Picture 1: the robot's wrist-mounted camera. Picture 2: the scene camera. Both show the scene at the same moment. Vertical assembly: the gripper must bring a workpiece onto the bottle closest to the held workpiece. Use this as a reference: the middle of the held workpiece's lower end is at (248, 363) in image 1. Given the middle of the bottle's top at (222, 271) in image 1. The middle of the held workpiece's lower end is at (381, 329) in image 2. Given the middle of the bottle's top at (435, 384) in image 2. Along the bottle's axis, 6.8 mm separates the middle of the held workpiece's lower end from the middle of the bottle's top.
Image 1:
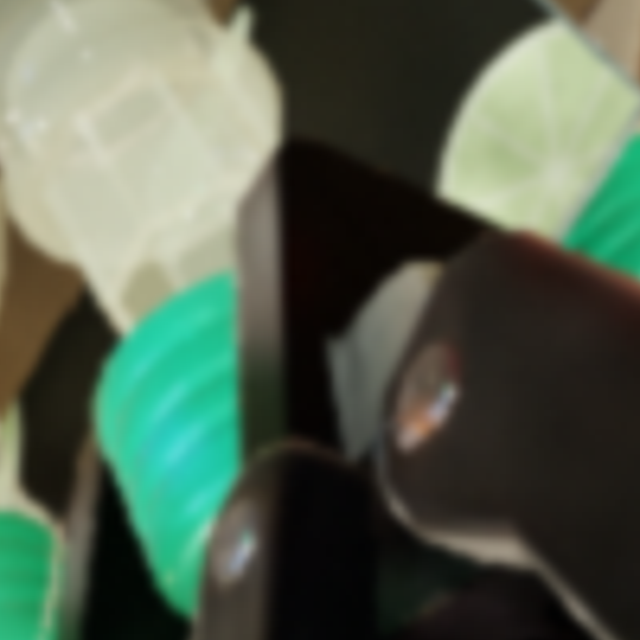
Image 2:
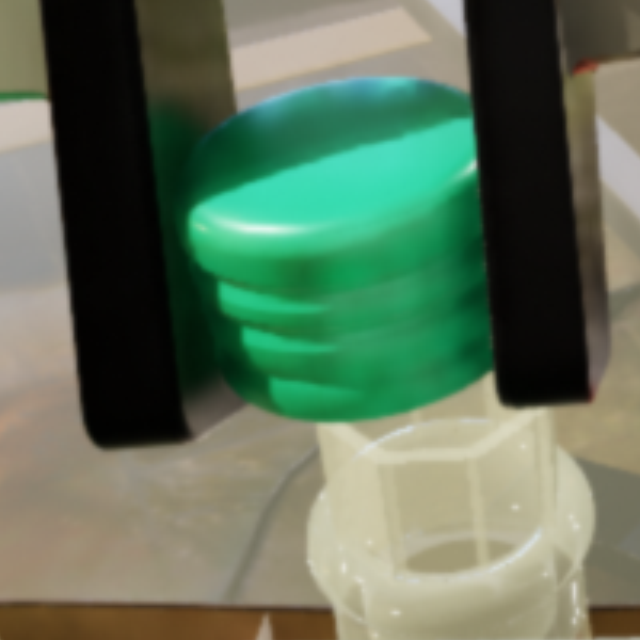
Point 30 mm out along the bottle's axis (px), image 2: (398, 78)
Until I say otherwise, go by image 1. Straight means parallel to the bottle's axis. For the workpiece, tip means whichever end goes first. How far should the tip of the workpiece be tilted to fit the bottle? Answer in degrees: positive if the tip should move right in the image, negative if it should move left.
-6°
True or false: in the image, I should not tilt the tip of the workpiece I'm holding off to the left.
False
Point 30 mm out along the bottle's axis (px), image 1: (405, 550)
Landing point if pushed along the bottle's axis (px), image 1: (213, 307)
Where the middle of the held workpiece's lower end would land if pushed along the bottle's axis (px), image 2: (390, 392)
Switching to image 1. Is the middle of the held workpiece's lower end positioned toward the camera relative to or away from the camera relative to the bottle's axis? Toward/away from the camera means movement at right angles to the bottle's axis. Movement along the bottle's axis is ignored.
Away
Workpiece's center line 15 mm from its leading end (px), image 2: (343, 173)
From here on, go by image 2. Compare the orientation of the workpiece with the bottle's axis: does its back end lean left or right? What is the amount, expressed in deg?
Left, 5°
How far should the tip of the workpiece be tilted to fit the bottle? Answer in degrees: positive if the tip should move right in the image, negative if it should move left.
-5°
